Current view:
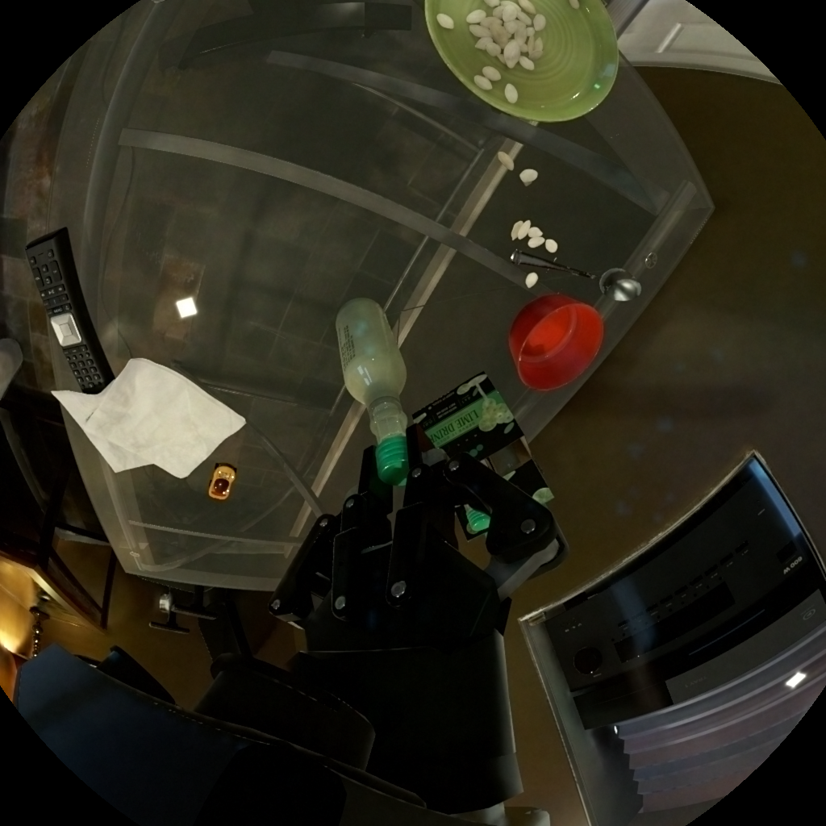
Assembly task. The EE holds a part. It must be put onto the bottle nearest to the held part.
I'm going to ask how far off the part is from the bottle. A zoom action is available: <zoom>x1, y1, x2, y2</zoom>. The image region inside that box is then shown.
<zoom>340, 390, 440, 490</zoom>
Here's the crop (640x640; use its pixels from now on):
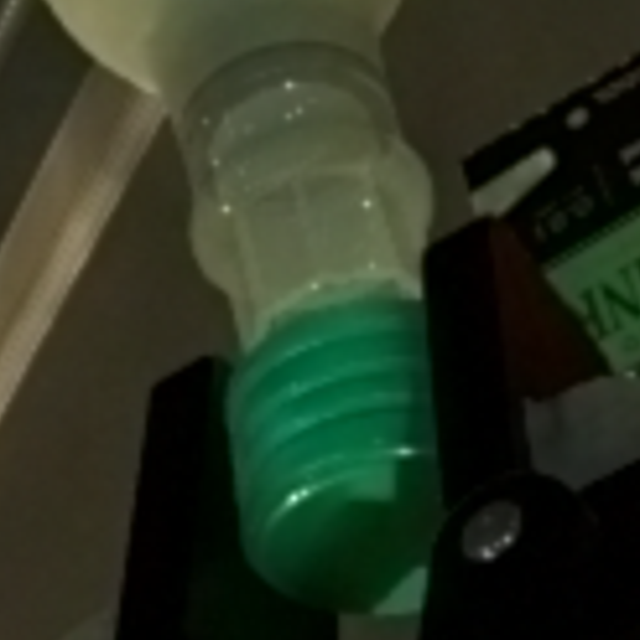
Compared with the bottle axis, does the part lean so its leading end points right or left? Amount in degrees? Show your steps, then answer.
Leading end at (368, 383)
10 mm back along its center line: (382, 473)
If it were straight, that would be at (394, 470)
The difference has a component of 11.4 px left
At about 11.56 px/mm, that's 11.4 / 11.56 = 1.0 mm
Its tail end leans asin(1.0 / 10) = 6° that way, so its leading end points right
Answer: 6° right
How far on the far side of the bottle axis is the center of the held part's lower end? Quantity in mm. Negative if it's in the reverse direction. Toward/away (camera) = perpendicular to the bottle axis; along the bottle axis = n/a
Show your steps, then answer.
Leading end at (368, 383), bottle at (346, 337)
Gap along the axis ≈ 14.8 mm
Pushed straight on, it lands at (334, 263)
Its miss has a component of 73.8 px closer to the camera
Scale that way ≈ 6.7 px/mm
Offset = 73.8 / 6.7 = 11.0 mm
Answer: -11.0
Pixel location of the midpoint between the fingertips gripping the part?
(376, 367)
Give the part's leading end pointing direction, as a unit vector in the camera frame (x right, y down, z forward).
[-0.15, -0.71, 0.68]
